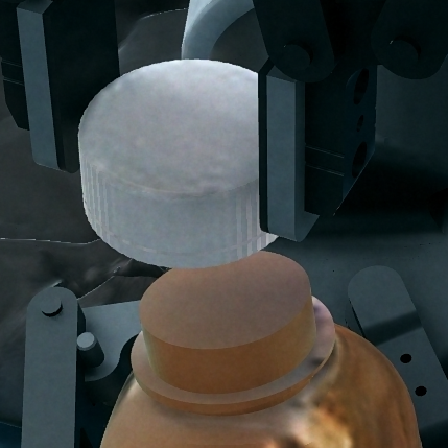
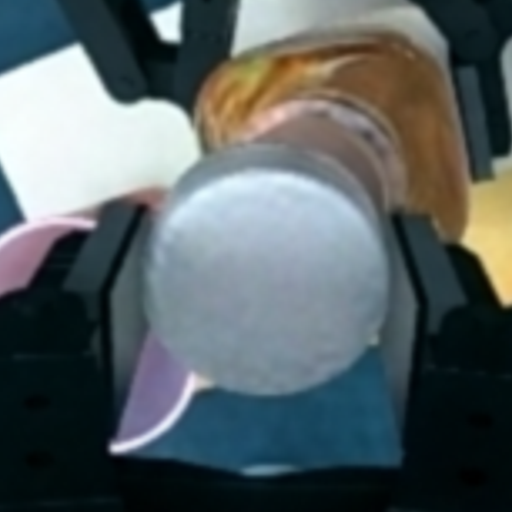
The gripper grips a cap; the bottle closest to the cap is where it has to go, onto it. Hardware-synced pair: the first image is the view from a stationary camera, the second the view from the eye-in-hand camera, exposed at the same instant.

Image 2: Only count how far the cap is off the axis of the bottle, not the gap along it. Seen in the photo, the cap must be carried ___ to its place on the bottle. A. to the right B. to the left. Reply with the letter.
A

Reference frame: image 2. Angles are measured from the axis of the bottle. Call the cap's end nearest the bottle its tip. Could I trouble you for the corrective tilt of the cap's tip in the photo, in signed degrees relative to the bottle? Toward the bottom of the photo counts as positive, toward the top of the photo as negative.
+5.8°

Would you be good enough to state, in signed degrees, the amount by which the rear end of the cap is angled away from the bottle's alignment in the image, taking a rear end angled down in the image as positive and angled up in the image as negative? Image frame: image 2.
+5.8°

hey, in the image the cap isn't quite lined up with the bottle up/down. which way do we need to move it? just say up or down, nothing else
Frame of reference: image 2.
up

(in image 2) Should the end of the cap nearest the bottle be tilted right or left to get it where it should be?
right
